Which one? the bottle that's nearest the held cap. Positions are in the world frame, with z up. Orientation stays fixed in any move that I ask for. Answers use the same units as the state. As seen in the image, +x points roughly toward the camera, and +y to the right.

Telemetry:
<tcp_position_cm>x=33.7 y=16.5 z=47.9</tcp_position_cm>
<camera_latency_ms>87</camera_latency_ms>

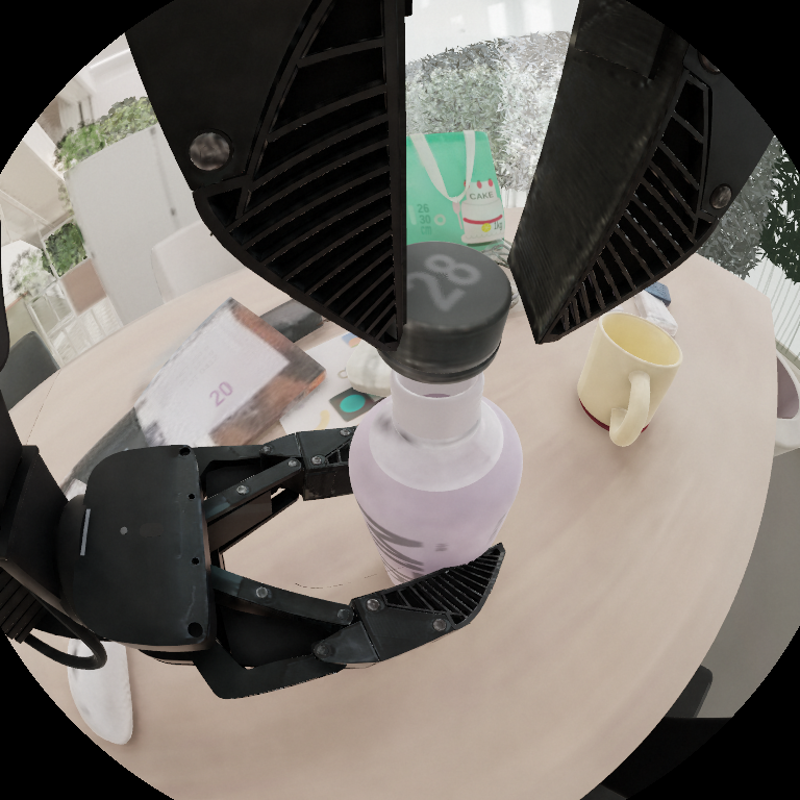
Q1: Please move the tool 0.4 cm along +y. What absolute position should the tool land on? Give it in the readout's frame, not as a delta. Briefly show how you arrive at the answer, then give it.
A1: Now at x=33.7 y=16.5 z=47.9
Move by x=0.0 y=0.4 z=0.0
x: 33.7 + 0.0 = 33.7
y: 16.5 + 0.4 = 16.9
z: 47.9 + 0.0 = 47.9
Final answer: x=33.7 y=16.9 z=47.9
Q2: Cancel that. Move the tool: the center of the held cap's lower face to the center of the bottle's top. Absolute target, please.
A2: x=33.8 y=16.5 z=46.8
